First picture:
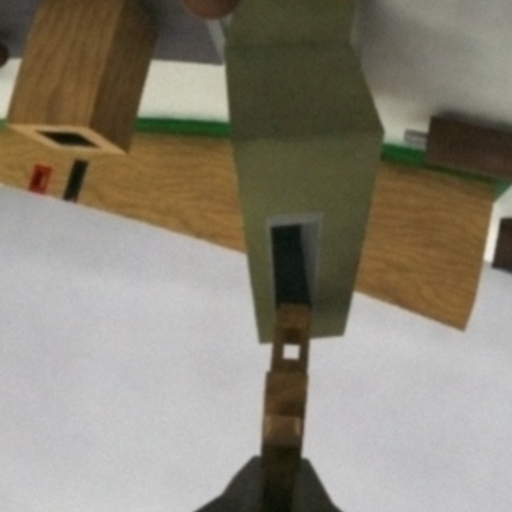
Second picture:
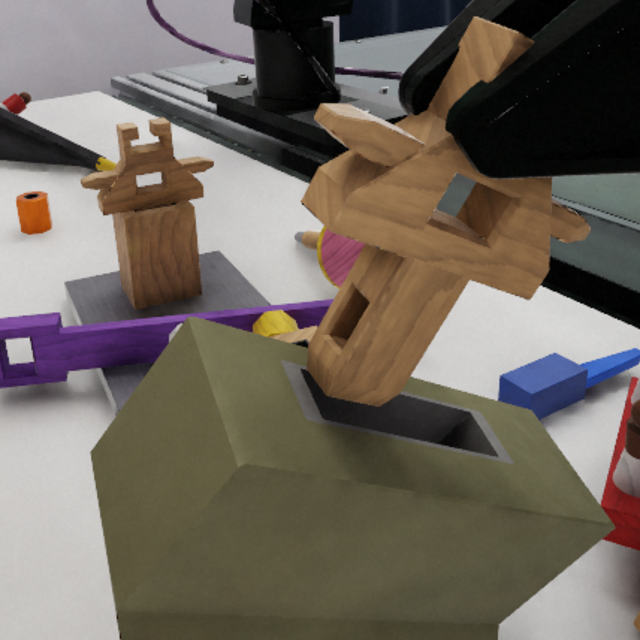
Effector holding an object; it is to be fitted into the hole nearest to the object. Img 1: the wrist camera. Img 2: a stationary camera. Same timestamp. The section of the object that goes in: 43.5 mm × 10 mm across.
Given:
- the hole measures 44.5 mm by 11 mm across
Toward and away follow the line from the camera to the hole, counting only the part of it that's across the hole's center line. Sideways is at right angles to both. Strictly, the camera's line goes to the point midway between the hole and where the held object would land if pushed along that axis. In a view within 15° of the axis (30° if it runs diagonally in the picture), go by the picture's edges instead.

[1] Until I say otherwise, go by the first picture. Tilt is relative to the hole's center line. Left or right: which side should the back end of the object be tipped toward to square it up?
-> Right
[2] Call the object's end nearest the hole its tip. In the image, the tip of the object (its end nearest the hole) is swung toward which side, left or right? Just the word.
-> right
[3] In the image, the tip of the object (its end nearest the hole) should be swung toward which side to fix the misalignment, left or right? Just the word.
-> left
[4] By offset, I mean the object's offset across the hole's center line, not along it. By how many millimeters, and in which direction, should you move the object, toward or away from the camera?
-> 16.8 mm toward the camera
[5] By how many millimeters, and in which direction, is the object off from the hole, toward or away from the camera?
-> 16.8 mm away from the camera
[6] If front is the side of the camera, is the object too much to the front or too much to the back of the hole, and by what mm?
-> Too much to the back, 16.8 mm.
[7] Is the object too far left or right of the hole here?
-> left
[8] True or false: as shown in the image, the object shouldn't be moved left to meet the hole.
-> True
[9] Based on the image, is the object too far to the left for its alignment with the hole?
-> Yes
